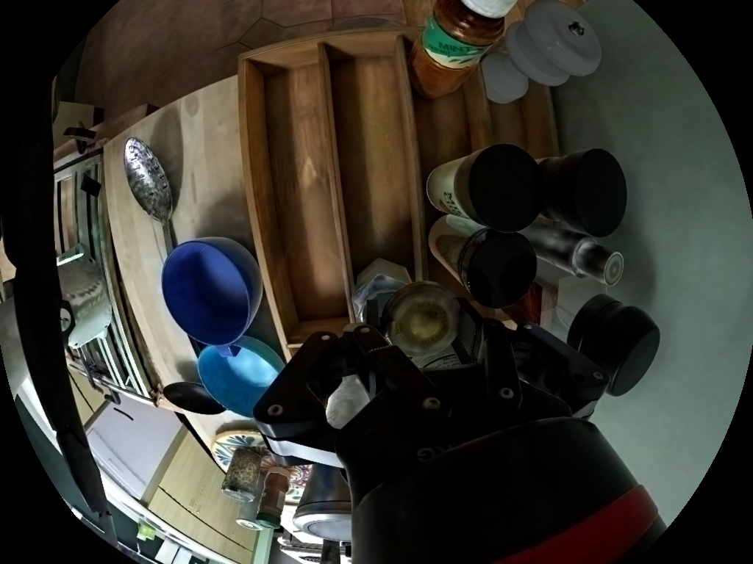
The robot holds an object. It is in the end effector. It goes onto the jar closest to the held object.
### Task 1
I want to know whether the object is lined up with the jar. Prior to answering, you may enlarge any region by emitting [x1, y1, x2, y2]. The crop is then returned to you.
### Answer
[290, 170, 500, 380]
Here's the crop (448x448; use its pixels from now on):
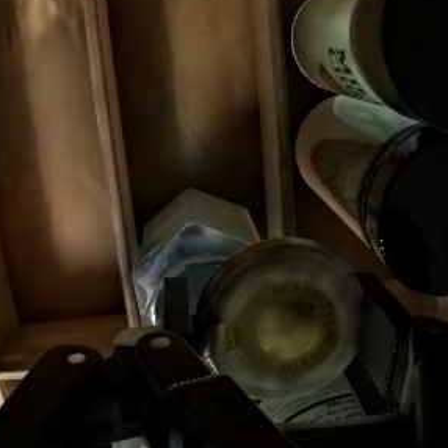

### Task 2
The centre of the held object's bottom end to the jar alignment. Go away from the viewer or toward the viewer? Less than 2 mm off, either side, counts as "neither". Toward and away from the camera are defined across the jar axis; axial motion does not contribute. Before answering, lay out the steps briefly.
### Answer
Leading end at (280,319), jar at (210,322)
Gap along the axis ≈ 20.2 mm
Pushed straight on, it lands at (268,290)
Its miss has a component of 14.6 px toward the viewer
Scale that way ≈ 2.72 px/mm
Offset = 14.6 / 2.72 = 5.4 mm
So: away

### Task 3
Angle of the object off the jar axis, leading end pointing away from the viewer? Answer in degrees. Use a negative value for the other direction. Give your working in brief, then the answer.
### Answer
If it were straight, the object would be seen about 30° from end-on
It's seen about 27° from end-on
Its rear end leans 30 - 27 = 3° toward the viewer, so its leading end points away from the viewer
So: 3

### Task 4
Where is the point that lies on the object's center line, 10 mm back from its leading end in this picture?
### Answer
(287,334)

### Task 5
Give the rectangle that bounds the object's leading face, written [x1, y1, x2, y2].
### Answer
[195, 236, 361, 392]

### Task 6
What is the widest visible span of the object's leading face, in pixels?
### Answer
170

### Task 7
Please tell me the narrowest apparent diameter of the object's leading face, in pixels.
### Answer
151

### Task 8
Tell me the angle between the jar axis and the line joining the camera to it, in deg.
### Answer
28

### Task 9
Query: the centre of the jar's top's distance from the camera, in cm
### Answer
18.5 cm

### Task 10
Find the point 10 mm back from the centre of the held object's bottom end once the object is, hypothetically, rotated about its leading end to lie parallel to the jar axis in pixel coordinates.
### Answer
(287,336)
